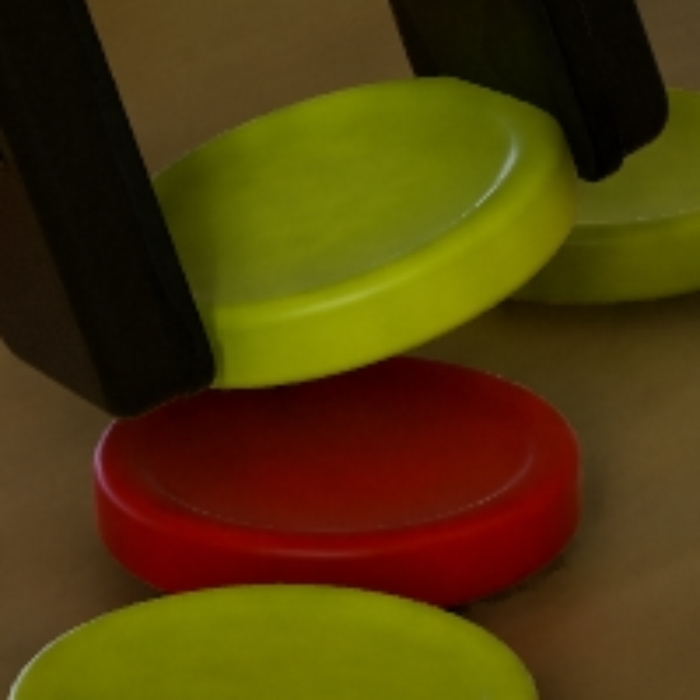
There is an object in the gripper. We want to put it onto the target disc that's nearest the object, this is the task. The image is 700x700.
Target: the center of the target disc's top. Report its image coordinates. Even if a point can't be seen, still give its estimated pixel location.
(336, 442)

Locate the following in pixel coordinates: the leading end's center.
(346, 267)

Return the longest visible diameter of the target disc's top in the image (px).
484 px

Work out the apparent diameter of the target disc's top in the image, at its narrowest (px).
196 px

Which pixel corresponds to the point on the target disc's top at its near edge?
(338, 545)

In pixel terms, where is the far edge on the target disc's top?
(334, 347)

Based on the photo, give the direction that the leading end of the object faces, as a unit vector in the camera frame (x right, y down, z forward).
[0.32, 0.86, 0.39]

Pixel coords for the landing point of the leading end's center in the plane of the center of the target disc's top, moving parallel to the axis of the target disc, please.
(350, 441)

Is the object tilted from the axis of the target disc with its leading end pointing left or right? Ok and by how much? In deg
right, 16 deg

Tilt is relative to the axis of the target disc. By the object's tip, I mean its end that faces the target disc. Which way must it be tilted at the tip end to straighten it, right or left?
left

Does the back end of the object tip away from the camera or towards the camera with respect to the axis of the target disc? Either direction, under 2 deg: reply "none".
towards

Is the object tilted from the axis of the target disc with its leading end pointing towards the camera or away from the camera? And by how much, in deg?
away, 3 deg
